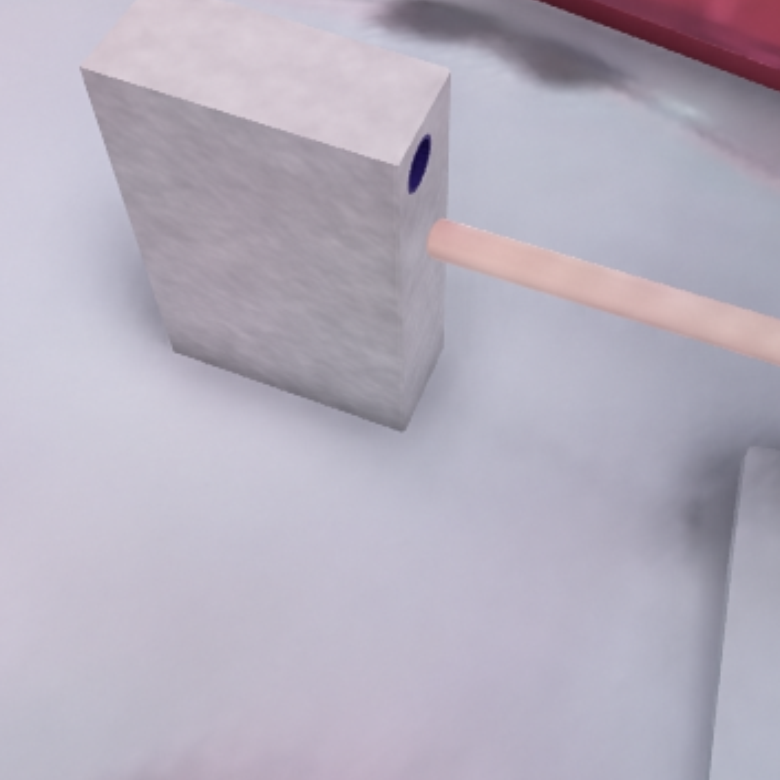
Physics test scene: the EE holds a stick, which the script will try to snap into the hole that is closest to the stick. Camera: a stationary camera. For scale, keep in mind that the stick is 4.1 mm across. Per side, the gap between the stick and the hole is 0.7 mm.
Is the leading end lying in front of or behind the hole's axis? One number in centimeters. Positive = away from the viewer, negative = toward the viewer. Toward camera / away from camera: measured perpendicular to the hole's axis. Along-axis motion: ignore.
-0.62
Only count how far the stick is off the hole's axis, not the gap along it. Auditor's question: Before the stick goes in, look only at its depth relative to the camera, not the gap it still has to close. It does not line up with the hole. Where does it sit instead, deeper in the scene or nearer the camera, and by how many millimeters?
Nearer the camera, 6.2 mm
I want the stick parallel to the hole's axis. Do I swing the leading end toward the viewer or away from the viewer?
toward
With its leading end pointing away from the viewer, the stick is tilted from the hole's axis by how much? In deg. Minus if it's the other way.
8.1
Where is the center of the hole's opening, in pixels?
[419, 164]
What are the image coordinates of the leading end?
[433, 237]
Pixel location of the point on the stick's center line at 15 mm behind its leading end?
[573, 279]
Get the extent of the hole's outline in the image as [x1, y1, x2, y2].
[409, 139, 429, 188]
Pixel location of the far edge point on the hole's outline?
[425, 166]
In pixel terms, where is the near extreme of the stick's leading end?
[426, 235]
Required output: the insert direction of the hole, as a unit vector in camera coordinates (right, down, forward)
[-0.95, -0.30, 0.08]
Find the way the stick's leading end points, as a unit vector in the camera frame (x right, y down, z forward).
[-0.93, -0.28, 0.22]
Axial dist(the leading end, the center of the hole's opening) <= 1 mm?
no
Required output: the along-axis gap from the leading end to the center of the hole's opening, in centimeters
0.51
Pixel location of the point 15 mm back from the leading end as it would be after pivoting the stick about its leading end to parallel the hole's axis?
[576, 282]
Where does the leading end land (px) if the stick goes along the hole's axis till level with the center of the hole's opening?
[385, 222]
